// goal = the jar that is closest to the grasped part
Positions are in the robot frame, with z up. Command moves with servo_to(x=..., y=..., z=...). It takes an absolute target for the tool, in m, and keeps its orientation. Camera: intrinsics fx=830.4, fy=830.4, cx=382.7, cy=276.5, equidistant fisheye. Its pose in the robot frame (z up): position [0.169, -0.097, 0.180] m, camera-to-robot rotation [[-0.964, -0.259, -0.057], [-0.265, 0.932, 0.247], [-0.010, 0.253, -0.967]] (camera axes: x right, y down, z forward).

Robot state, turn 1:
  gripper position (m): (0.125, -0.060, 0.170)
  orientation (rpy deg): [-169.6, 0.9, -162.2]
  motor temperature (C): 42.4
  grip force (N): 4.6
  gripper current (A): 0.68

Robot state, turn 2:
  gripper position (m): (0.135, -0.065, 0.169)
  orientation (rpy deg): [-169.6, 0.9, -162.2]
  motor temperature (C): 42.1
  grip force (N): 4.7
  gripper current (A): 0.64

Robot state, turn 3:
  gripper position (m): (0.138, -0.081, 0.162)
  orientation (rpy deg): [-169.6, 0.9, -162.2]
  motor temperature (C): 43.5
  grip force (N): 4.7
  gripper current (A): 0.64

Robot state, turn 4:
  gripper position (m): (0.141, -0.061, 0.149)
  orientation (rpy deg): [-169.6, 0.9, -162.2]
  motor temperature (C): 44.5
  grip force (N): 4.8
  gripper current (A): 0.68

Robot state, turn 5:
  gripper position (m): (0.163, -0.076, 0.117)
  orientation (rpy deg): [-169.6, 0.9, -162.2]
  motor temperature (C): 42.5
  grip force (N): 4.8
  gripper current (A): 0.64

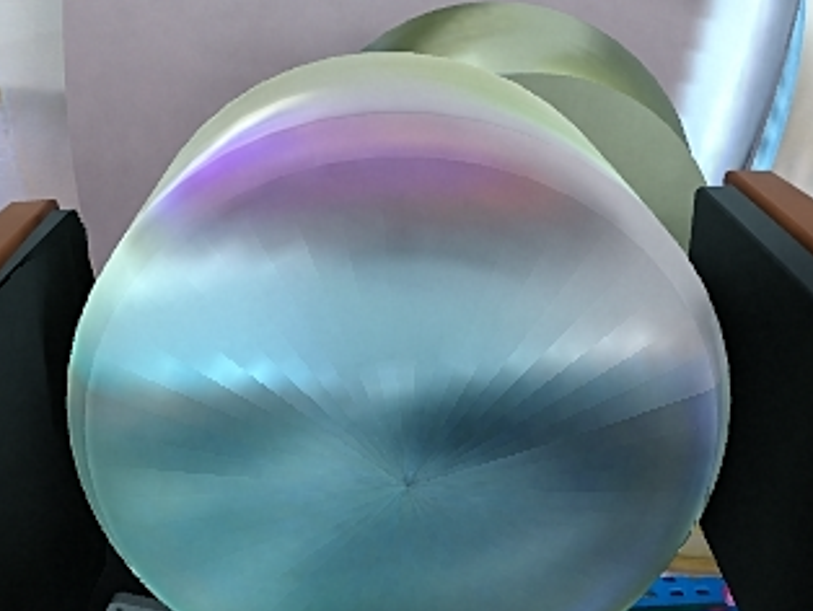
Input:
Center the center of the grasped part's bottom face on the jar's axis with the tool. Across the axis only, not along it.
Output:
servo_to(x=0.150, y=-0.084, z=0.117)
